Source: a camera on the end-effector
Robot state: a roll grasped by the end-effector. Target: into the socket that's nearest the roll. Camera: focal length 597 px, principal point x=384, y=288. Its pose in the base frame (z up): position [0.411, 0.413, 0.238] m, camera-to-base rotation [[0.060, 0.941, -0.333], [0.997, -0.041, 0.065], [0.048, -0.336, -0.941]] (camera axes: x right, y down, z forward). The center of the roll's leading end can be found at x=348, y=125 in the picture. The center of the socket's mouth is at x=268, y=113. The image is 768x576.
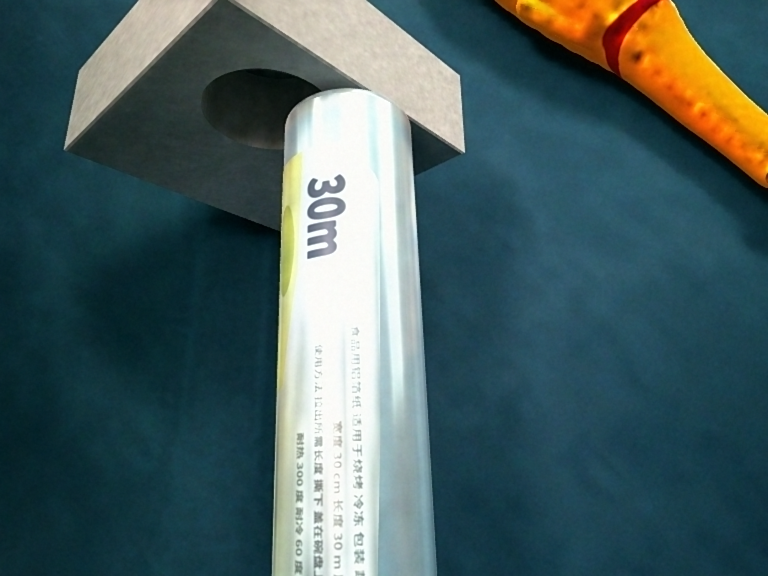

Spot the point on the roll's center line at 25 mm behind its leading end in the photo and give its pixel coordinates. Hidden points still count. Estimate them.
x=349, y=197

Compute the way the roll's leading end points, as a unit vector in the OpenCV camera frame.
[-0.03, -0.94, 0.34]

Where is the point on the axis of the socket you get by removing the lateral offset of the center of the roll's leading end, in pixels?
x=268, y=114

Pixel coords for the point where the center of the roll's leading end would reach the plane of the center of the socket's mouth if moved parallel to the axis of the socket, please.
x=348, y=123

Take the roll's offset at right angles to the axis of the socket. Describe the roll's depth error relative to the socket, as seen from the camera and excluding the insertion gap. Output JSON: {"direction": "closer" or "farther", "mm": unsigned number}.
{"direction": "farther", "mm": 2}

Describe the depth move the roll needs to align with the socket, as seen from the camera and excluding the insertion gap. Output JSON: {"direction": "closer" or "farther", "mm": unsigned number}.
{"direction": "closer", "mm": 2}

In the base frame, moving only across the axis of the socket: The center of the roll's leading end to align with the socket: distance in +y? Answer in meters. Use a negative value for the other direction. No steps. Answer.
-0.023

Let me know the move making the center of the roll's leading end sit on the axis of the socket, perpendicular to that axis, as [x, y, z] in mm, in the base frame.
[-1.1, -23.5, 4.6]

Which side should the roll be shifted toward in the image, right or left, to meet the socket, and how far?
Left, 24 mm

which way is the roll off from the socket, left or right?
right

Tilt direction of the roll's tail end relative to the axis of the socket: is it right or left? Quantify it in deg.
1.1° right

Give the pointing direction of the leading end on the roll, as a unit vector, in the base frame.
[-1.00, 0.03, -0.01]

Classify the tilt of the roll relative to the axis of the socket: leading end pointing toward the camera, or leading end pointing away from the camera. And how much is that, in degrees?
0.6° away
